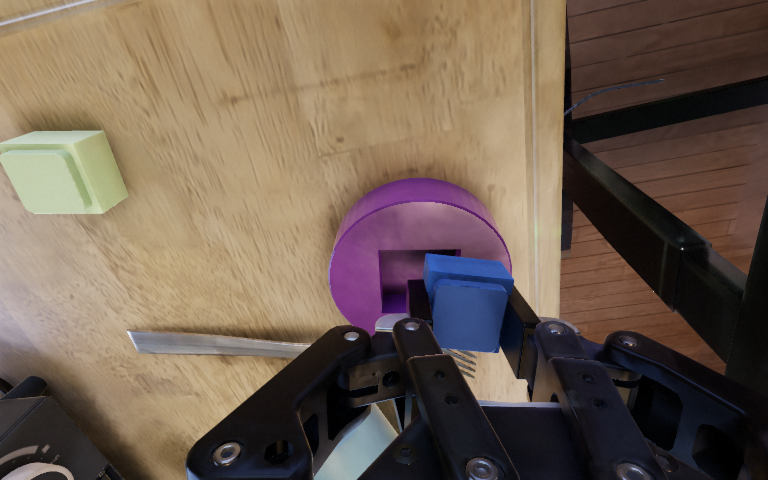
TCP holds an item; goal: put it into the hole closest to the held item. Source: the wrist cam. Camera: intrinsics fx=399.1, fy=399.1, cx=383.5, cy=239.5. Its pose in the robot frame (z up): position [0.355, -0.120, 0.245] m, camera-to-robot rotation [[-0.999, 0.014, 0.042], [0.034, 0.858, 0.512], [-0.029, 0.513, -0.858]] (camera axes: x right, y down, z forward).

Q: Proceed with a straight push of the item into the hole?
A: Not yet. Tilt the item's rear end 3 degrees left and 12 degrees to the far side, pivoting on its leading end. Twist it 8 degrees counterclockwise, as seen from its rear end. Shift the item 16 mm left. Then slide it straight in.
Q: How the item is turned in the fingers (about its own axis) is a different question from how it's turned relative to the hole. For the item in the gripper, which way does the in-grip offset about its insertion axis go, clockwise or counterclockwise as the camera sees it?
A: clockwise
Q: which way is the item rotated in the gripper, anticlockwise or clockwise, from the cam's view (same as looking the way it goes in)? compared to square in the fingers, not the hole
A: clockwise
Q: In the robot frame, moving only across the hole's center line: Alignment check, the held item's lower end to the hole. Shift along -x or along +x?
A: +x
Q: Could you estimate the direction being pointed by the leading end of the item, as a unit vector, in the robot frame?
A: [0.02, 0.22, -0.98]
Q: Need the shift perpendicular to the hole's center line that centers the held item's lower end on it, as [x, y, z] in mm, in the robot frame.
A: [15.9, 3.4, 0.0]
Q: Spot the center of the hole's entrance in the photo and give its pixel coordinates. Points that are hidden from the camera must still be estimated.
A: x=419, y=282
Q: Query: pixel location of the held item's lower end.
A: x=457, y=291
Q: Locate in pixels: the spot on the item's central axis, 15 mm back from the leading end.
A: x=463, y=308
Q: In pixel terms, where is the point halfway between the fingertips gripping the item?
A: x=457, y=300
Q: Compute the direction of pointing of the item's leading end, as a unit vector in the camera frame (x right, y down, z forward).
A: [0.02, -0.31, 0.95]
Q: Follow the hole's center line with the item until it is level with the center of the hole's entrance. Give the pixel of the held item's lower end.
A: x=454, y=276
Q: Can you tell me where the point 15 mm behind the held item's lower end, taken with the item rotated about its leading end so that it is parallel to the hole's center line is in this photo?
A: x=462, y=315
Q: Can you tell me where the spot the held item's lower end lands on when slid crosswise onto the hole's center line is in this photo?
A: x=420, y=298
